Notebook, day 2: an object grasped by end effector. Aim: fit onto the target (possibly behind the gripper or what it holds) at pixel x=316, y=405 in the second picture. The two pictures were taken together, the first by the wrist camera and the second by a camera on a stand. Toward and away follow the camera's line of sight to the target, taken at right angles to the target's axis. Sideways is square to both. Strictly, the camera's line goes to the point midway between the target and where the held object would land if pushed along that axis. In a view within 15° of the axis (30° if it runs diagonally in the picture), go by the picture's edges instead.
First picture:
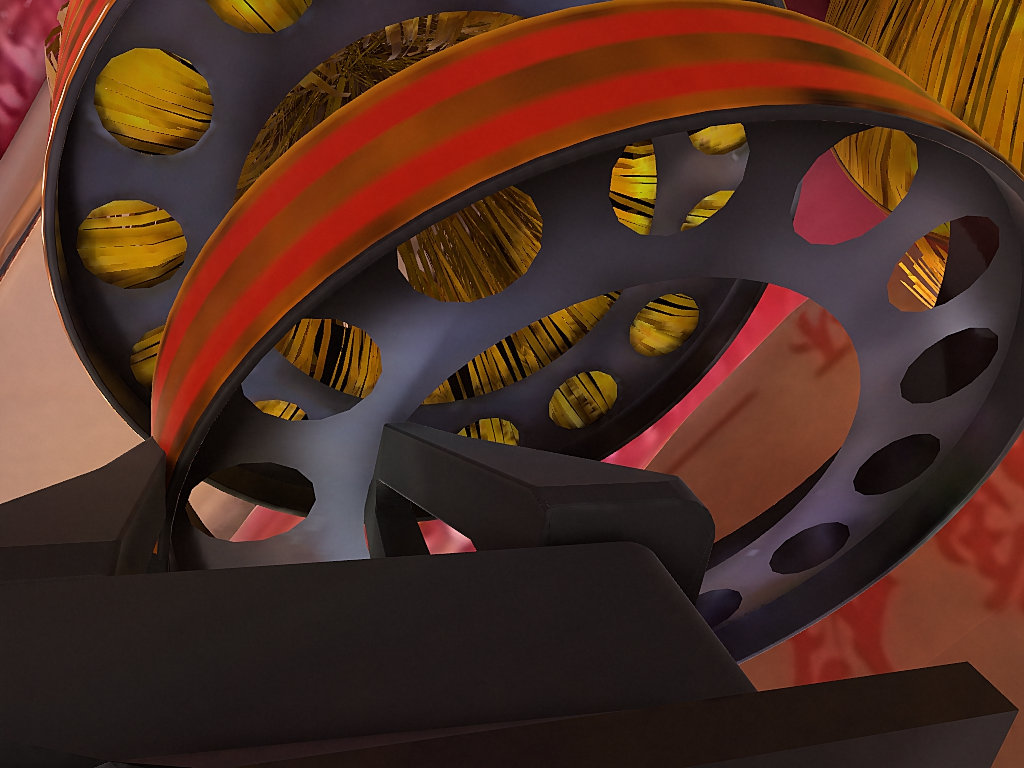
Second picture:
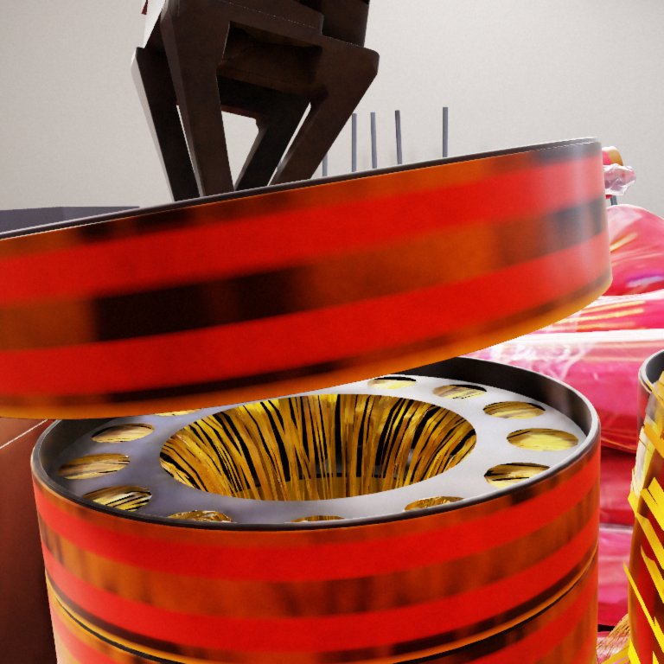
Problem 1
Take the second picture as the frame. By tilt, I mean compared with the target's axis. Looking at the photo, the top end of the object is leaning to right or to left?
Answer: left

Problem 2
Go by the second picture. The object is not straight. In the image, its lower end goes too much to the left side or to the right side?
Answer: right

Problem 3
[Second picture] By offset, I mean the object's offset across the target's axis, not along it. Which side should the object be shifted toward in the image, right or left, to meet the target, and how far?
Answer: Right, 7.0 mm

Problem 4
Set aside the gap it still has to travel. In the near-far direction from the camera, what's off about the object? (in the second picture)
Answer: It's too near the camera.
